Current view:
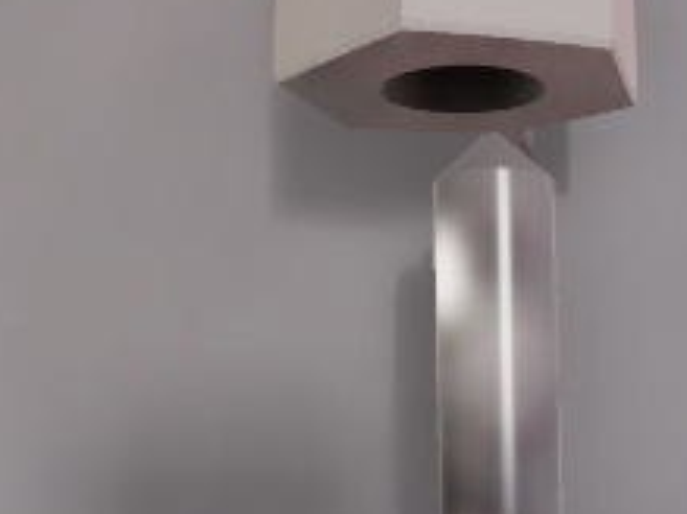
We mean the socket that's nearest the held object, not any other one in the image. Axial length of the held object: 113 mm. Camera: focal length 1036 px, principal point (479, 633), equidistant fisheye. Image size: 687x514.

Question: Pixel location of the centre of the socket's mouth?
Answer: (463, 90)
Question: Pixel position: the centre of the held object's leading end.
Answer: (492, 134)
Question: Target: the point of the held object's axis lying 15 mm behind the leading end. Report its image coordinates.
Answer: (497, 349)
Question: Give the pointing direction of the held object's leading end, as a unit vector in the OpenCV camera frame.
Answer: [-0.02, -0.98, -0.21]
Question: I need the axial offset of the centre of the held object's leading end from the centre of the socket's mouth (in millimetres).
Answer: 3.7
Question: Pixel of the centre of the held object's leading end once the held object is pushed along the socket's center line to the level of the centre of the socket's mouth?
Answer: (491, 83)
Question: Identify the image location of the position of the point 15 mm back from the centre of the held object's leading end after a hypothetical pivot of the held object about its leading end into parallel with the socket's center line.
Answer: (493, 349)
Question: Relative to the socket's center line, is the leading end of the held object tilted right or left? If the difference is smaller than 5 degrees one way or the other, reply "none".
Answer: none
